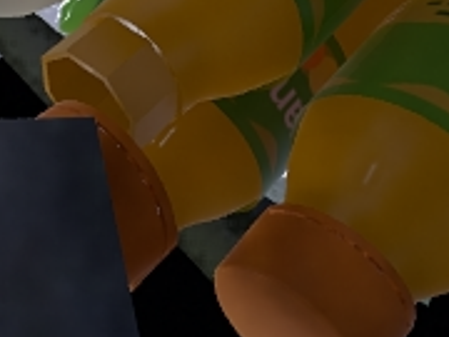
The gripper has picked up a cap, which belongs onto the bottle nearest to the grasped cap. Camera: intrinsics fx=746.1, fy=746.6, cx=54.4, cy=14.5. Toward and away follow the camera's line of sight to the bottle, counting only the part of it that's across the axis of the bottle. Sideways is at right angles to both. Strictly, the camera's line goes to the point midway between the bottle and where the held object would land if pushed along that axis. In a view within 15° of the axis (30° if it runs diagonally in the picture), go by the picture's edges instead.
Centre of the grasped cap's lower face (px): (108, 178)
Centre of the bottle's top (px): (87, 105)
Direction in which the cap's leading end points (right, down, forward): [0.74, -0.43, 0.51]
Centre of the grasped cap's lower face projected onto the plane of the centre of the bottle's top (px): (146, 141)
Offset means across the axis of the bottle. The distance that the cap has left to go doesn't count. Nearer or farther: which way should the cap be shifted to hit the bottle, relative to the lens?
Farther
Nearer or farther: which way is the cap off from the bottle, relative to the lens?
Nearer
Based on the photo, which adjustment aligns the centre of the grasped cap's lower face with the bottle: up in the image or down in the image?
Up
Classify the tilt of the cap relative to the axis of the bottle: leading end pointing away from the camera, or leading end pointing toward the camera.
Away
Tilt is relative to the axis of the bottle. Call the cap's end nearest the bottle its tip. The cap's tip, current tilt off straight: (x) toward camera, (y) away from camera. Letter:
y
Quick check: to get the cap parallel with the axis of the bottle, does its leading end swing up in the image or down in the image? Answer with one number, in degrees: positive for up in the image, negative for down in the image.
5
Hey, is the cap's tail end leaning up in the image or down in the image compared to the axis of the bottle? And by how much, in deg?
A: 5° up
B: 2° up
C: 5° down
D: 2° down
A
